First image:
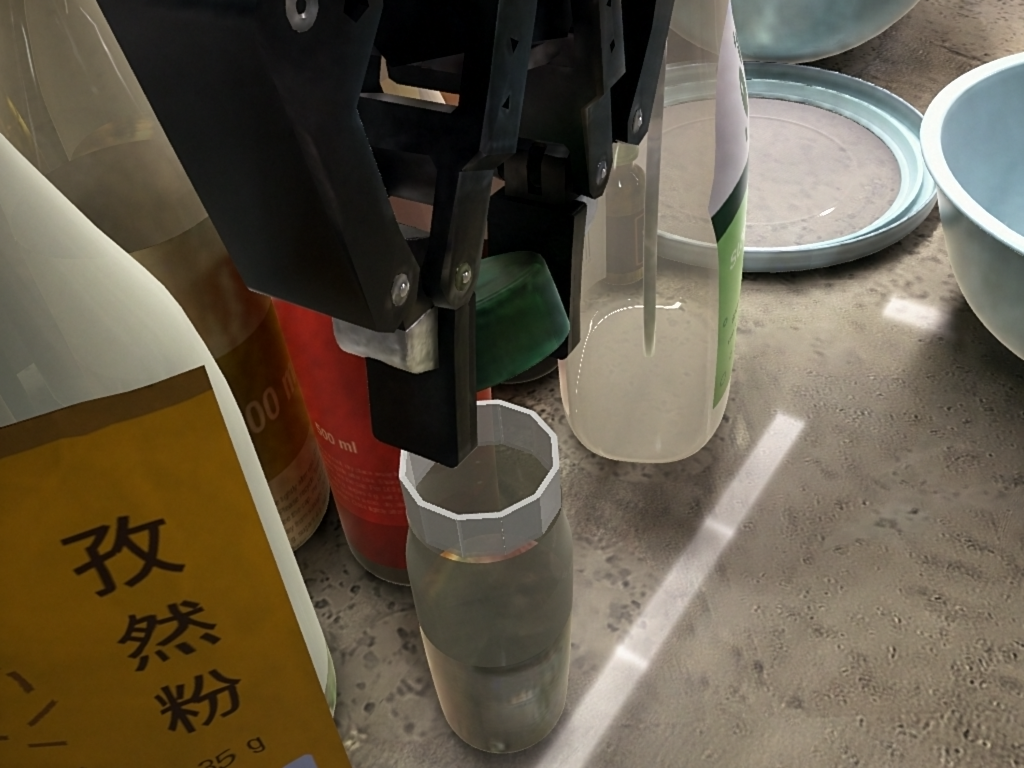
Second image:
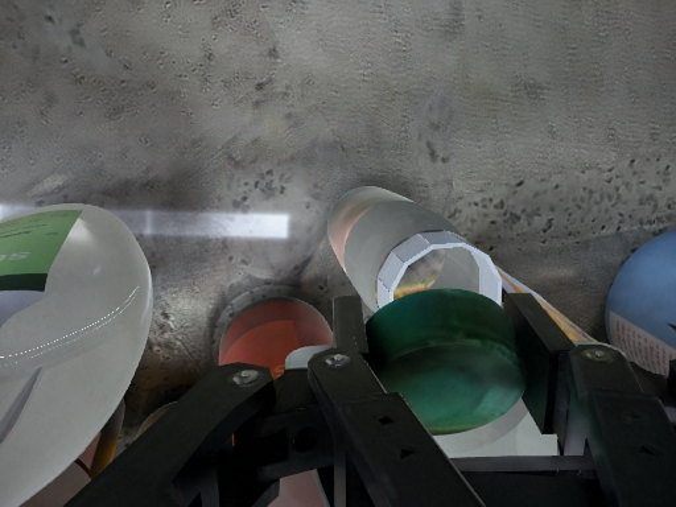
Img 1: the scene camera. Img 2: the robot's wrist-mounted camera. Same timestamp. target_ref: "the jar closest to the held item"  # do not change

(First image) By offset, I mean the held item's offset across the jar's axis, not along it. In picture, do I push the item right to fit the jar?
No

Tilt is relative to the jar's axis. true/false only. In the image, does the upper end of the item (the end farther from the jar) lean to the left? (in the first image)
true

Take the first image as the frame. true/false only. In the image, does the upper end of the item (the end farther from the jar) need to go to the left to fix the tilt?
false

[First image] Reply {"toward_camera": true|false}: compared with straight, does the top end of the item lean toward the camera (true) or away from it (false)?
{"toward_camera": false}

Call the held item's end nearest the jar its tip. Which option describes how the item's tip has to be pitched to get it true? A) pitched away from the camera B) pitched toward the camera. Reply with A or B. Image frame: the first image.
A

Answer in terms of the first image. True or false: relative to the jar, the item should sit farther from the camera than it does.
False

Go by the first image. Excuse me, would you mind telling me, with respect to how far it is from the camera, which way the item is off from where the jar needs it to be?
Too far from the camera
